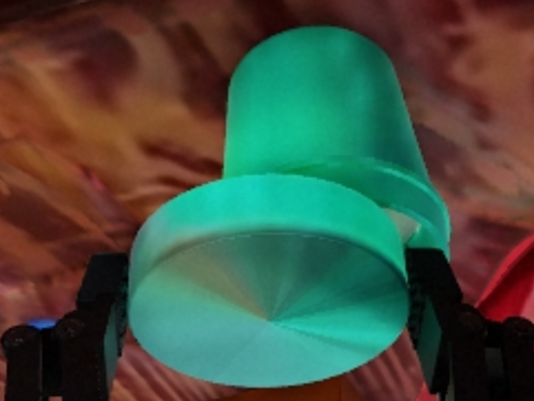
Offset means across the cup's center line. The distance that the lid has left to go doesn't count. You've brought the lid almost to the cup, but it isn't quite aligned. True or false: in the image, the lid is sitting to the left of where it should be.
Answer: True

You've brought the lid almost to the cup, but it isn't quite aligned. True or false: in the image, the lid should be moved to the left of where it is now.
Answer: False

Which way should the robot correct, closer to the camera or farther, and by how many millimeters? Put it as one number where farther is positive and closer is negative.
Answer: +10 mm

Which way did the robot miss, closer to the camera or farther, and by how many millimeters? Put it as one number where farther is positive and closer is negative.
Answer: -10 mm
